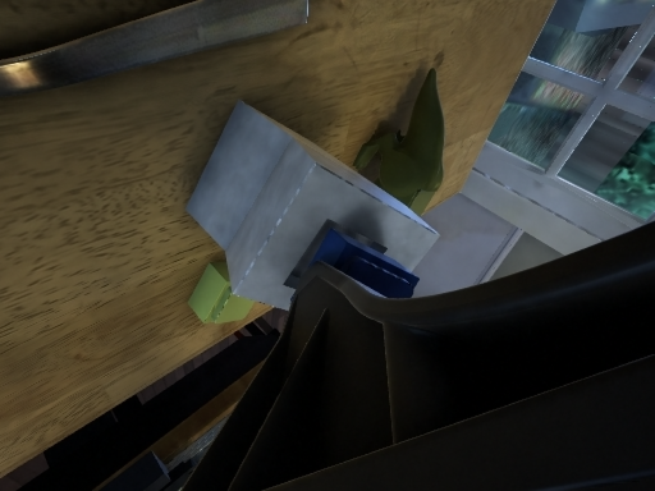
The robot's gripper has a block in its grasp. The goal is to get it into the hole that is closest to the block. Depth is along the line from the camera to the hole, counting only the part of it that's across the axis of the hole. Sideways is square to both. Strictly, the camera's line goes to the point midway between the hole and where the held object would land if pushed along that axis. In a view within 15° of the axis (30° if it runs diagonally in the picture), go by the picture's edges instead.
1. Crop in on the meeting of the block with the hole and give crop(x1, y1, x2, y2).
crop(220, 190, 420, 390)
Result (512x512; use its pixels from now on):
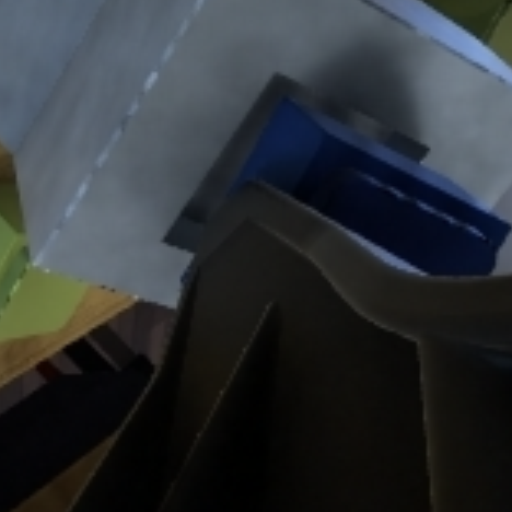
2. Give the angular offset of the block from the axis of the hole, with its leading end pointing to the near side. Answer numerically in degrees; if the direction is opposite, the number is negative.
-13
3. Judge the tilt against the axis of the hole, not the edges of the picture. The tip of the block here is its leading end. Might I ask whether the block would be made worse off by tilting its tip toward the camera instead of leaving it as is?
No
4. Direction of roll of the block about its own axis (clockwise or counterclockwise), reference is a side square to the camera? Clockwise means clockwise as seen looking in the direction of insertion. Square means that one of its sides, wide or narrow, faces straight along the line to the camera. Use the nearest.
Counterclockwise
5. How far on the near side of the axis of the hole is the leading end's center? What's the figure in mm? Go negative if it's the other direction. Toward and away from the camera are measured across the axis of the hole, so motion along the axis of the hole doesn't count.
-0.6
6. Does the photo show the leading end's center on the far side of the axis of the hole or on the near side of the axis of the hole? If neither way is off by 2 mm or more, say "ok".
ok
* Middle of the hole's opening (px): [299, 194]
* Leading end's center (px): [319, 229]
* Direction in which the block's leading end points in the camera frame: [-0.27, -0.30, 0.92]
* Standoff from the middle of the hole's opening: 8.8 mm
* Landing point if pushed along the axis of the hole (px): [299, 197]
